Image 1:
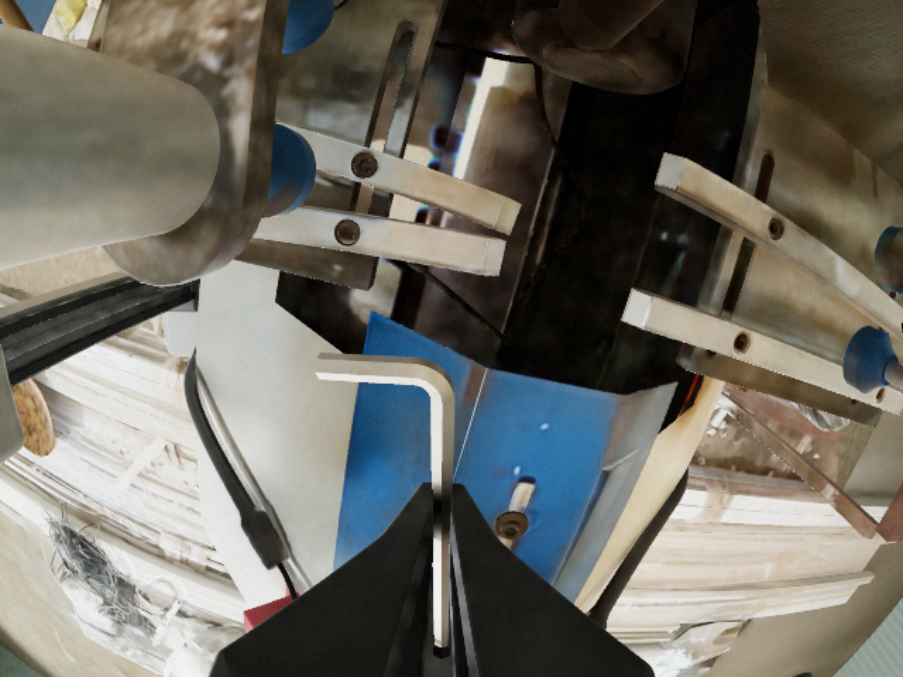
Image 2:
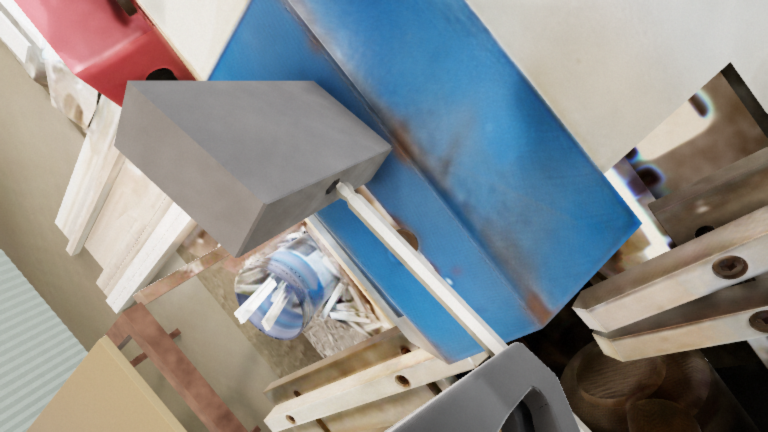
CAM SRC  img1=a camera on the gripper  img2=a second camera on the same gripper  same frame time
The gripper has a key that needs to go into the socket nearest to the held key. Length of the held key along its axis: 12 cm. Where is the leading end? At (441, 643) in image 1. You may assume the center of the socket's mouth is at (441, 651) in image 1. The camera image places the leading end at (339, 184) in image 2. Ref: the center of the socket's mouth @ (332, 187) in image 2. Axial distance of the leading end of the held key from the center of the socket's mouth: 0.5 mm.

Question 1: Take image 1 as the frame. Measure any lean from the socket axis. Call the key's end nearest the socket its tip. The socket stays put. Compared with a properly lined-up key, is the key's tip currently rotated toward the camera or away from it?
The tip is rotated 9° away from the camera.

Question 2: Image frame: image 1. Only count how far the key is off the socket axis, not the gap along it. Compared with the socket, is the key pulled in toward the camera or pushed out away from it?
Pushed out

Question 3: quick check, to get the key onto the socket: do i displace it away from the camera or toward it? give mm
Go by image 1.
toward the camera, 3.4 mm

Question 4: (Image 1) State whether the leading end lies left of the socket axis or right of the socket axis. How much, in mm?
0.0 mm
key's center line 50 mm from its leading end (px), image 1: (441, 571)
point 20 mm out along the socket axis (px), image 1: (441, 620)
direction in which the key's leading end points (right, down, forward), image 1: [-0.02, 0.90, 0.43]
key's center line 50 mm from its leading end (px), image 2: (452, 301)
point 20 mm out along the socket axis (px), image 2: (380, 229)
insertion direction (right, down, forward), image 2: [-0.75, -0.65, 0.08]
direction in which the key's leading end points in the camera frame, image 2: [-0.68, -0.70, 0.21]
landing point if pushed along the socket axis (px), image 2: (338, 183)
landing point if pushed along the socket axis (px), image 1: (441, 644)

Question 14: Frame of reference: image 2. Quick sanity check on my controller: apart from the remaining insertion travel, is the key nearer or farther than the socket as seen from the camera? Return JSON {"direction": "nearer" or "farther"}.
{"direction": "farther"}

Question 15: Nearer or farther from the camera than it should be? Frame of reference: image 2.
farther
